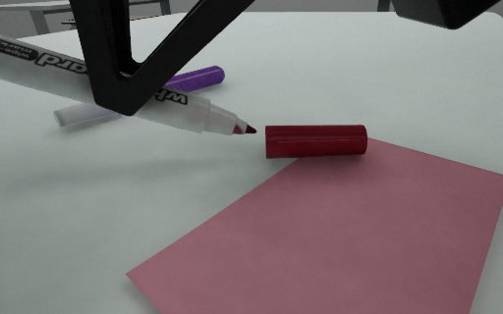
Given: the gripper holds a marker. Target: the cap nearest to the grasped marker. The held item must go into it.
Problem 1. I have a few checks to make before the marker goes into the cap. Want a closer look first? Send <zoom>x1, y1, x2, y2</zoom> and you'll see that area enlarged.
<zoom>190, 80, 290, 180</zoom>
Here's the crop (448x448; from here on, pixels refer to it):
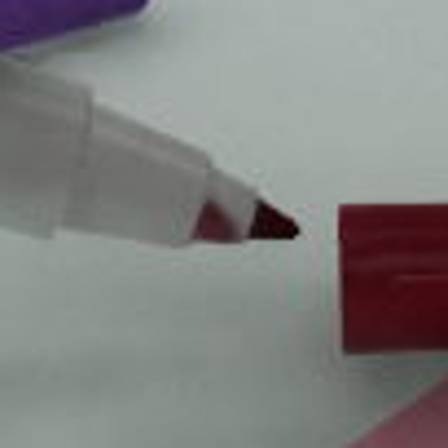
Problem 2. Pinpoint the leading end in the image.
(302, 233)
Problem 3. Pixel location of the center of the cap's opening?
(340, 280)
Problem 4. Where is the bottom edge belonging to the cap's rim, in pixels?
(342, 348)
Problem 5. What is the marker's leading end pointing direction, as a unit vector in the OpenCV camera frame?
[0.93, 0.25, 0.27]
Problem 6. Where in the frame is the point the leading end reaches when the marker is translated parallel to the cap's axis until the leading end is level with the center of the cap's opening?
(339, 232)
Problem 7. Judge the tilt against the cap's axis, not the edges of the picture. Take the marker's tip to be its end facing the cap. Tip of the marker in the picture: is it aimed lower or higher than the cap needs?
lower
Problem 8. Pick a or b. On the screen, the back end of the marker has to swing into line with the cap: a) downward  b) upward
a
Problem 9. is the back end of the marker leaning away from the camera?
no
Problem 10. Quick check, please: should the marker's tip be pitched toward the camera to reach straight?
Yes
